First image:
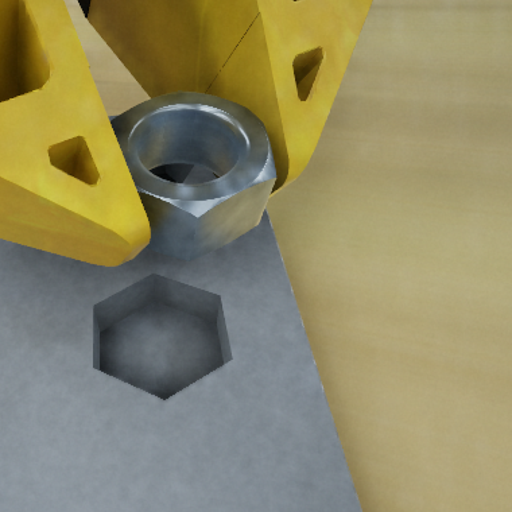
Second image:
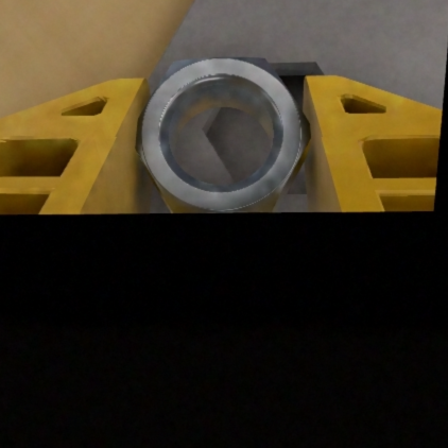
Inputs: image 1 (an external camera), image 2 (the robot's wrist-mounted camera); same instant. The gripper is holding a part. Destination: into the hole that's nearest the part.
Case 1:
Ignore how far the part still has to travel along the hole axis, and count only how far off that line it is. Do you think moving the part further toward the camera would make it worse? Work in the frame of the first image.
No

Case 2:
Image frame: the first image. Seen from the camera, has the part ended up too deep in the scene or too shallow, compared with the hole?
Too deep

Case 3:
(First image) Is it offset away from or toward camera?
Away

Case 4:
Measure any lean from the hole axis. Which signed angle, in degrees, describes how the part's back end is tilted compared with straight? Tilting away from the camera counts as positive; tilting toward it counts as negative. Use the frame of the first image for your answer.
-6°

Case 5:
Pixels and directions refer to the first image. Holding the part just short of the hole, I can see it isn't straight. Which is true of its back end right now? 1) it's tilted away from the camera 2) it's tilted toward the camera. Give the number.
2

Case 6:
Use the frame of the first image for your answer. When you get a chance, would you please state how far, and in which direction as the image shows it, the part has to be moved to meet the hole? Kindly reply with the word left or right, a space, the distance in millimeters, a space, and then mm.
left 3.9 mm

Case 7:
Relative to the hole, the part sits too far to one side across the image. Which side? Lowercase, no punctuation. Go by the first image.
right

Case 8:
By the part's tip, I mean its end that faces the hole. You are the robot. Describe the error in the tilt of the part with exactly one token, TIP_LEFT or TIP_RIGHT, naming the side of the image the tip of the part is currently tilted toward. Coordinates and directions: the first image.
TIP_LEFT

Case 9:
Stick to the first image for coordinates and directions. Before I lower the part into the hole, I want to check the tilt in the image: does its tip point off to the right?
No
